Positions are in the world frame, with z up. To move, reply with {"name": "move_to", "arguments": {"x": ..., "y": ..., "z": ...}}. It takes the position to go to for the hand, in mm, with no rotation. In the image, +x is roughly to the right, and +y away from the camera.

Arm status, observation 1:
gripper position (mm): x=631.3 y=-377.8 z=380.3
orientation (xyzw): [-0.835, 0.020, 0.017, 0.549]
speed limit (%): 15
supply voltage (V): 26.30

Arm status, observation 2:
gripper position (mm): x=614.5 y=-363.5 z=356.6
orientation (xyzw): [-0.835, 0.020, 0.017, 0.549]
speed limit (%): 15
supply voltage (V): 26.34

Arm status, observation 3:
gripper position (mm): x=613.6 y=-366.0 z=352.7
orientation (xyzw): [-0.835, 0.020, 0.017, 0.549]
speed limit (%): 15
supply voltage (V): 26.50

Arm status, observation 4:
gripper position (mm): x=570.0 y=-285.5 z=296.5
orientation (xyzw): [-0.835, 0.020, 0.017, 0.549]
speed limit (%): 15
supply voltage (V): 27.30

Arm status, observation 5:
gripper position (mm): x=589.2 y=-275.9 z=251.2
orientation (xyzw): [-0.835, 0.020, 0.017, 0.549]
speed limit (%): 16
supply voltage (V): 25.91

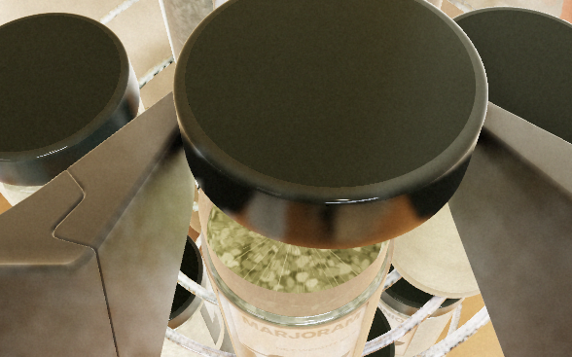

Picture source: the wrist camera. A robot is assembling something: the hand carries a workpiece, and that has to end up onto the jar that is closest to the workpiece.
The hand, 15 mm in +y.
{"name": "move_to", "arguments": {"x": 589.2, "y": -260.9, "z": 251.2}}
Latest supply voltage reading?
25.91 V
